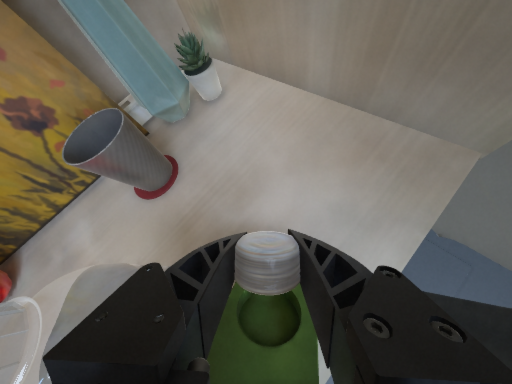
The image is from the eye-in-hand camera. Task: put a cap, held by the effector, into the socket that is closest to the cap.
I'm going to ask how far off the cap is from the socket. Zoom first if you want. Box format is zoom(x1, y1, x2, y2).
zoom(200, 184, 400, 384)
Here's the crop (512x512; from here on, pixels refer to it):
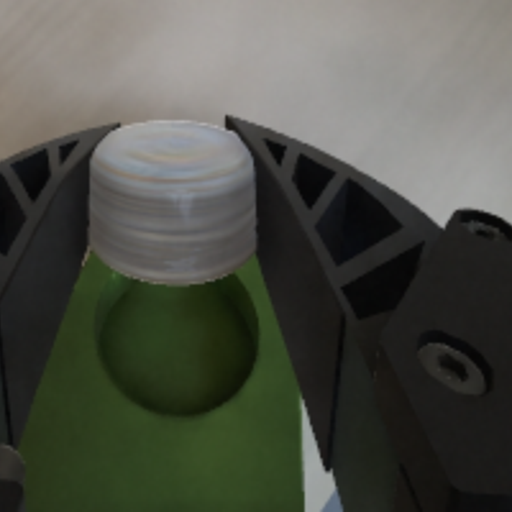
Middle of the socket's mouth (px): (175, 316)
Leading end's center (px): (172, 227)
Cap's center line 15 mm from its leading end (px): (171, 167)
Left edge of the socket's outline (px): (94, 314)
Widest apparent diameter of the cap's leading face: 173 px
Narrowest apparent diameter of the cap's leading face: 99 px
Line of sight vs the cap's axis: 59°
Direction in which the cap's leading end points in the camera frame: [0.02, 1.00, 0.09]
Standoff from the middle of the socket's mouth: 33.3 mm
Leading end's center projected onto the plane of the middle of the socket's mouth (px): (173, 319)

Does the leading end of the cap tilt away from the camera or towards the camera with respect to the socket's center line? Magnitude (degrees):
17° towards

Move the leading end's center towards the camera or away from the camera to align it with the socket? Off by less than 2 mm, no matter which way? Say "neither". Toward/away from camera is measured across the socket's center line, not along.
neither
